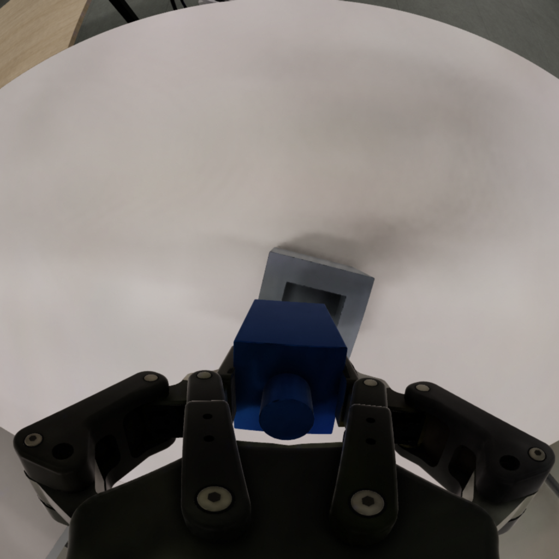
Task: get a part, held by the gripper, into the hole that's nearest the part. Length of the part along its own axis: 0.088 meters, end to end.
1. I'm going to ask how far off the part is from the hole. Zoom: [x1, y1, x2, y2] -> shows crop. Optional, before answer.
[200, 210, 460, 470]
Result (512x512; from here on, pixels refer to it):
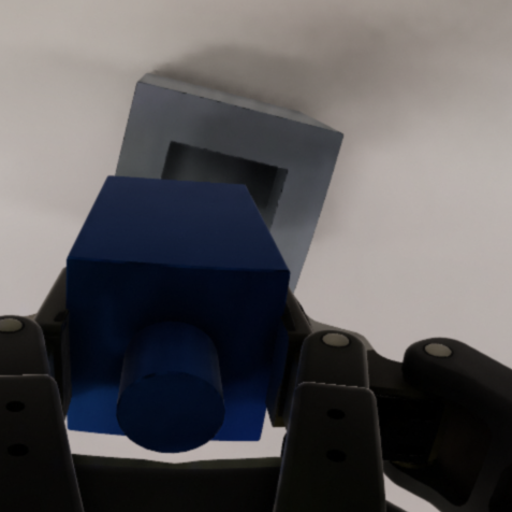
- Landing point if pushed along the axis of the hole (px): (172,201)
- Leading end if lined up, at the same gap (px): (225,259)
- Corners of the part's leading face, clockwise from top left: (107,175), (246,184), (231,309), (102,300)

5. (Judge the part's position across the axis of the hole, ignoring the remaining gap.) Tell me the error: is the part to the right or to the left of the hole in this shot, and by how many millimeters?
To the left, 17.0 millimeters

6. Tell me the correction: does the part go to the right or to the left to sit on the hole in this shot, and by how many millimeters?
To the right, 17.0 millimeters
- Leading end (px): (171,245)
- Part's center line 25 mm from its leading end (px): (171,276)

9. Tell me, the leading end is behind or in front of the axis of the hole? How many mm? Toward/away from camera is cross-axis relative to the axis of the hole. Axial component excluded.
In front, 7.4 mm

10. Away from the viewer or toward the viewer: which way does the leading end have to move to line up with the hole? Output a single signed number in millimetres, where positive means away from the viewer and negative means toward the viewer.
7.4
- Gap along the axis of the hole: 52.5 mm
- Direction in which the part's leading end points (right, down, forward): [0.03, -0.16, 0.99]

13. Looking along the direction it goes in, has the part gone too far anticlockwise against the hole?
Yes
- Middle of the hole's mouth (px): (214,212)

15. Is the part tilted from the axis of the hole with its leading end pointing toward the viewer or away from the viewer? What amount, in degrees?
0°

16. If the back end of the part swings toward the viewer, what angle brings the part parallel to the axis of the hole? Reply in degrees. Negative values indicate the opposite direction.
0
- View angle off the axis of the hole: 18°

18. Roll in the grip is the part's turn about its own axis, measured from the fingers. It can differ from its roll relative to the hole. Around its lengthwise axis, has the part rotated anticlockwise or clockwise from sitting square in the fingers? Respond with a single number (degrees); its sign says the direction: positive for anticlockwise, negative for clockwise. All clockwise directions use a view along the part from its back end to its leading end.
-1
